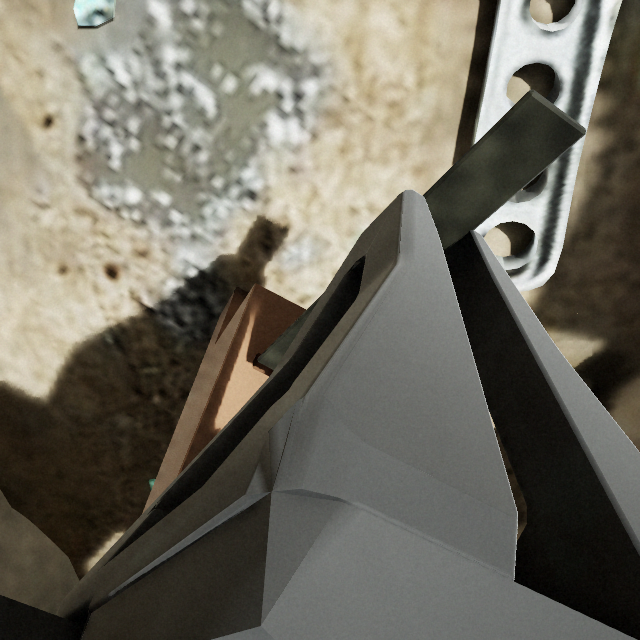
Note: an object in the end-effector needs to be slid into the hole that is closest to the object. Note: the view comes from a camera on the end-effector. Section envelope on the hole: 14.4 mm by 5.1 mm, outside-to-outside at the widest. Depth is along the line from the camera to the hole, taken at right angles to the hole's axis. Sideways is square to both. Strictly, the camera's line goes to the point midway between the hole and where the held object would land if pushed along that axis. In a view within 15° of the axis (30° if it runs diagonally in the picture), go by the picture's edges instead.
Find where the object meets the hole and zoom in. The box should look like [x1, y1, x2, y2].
[170, 290, 350, 470]
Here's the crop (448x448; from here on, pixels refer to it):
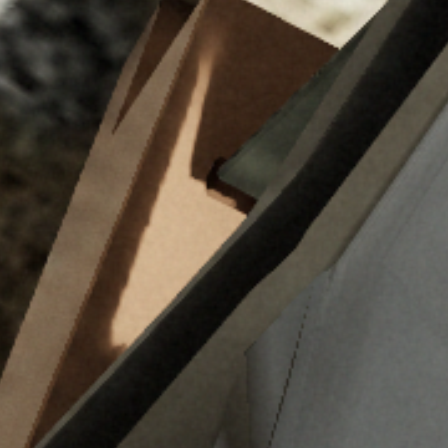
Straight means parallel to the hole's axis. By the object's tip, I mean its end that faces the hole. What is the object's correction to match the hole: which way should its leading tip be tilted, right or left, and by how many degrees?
Right, 6 degrees
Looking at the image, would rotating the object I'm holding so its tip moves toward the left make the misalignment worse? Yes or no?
Yes
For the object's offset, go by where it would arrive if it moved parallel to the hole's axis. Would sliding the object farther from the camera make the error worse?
No
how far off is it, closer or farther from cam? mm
closer, 5.8 mm
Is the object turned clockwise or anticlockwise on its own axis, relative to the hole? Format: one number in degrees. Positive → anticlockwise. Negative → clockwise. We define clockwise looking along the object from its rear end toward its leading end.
2
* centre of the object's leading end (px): (267, 199)
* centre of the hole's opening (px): (275, 206)
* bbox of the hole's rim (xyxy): [200, 153, 346, 259]
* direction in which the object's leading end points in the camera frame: [-0.51, 0.48, 0.71]
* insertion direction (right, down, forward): [-0.45, 0.56, 0.70]
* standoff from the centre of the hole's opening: 6.8 mm
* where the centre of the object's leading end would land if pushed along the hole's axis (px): (237, 236)
